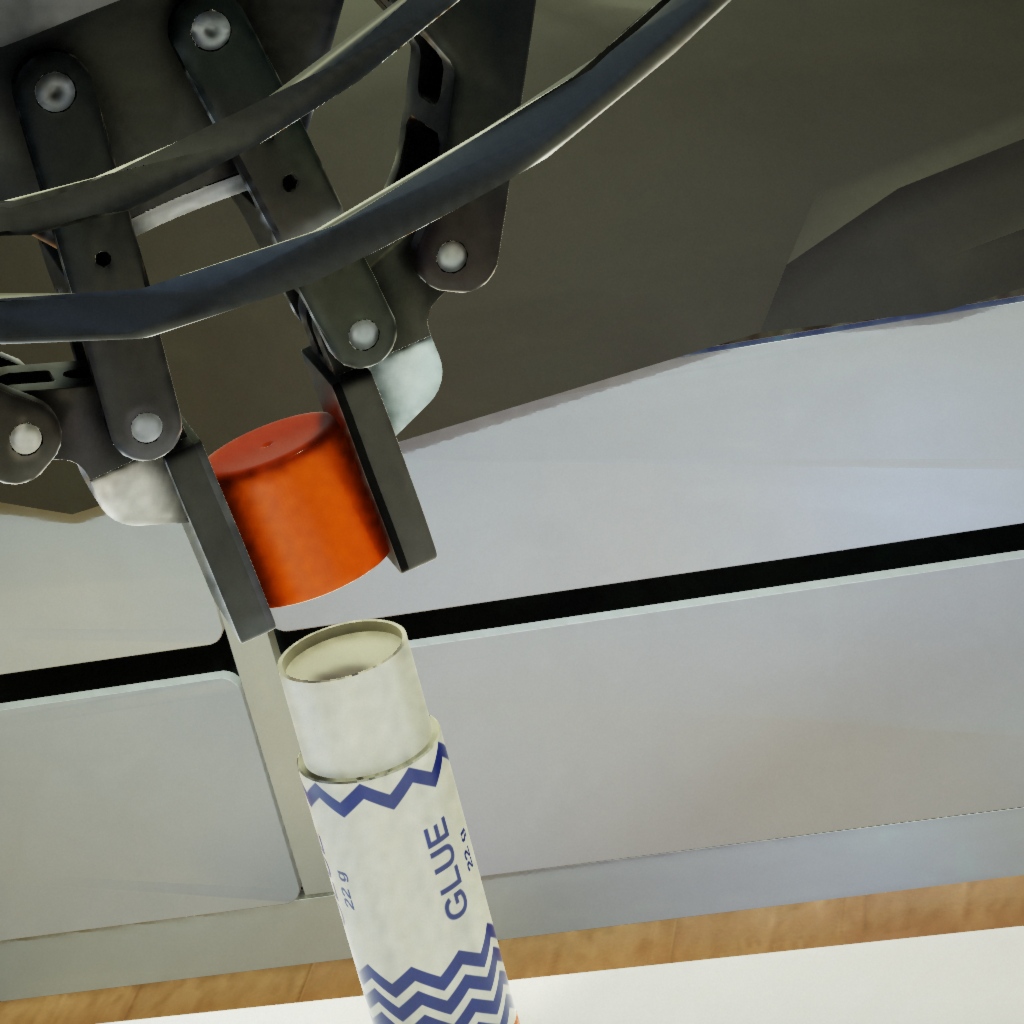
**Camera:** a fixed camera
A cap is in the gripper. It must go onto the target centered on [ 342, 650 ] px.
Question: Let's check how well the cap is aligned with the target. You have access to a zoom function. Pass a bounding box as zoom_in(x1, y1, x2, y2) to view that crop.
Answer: zoom_in(200, 400, 550, 750)
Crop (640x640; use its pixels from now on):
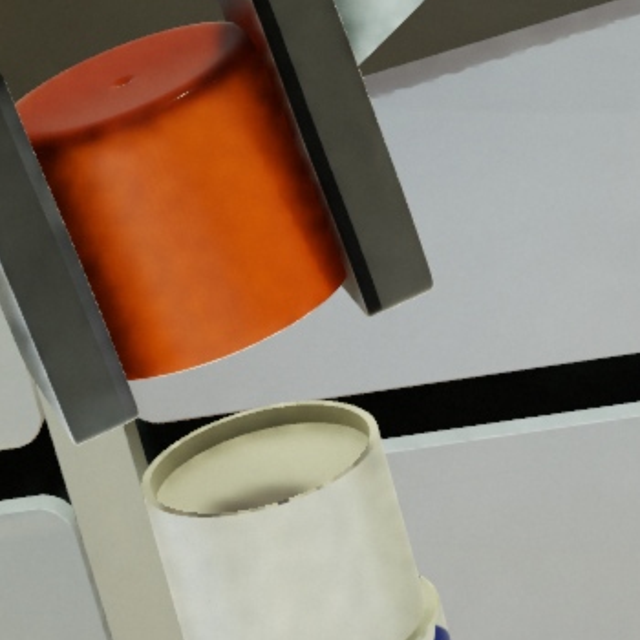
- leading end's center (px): (218, 312)
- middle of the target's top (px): (259, 457)
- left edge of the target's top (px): (140, 491)
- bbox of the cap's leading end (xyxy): [85, 244, 352, 381]
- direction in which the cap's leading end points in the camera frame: [0.34, 0.88, 0.32]
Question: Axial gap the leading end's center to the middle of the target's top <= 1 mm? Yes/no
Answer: no
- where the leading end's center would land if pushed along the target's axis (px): (263, 470)
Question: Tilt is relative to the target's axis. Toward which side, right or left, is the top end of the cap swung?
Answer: left
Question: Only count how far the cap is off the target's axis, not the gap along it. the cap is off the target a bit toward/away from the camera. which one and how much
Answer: toward, 3.0 mm
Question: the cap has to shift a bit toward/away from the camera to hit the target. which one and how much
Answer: away, 3.0 mm
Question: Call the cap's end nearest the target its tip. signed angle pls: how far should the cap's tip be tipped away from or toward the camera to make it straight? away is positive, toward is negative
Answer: +4.3°
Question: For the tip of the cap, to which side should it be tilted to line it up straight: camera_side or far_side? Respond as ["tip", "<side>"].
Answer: ["tip", "far_side"]
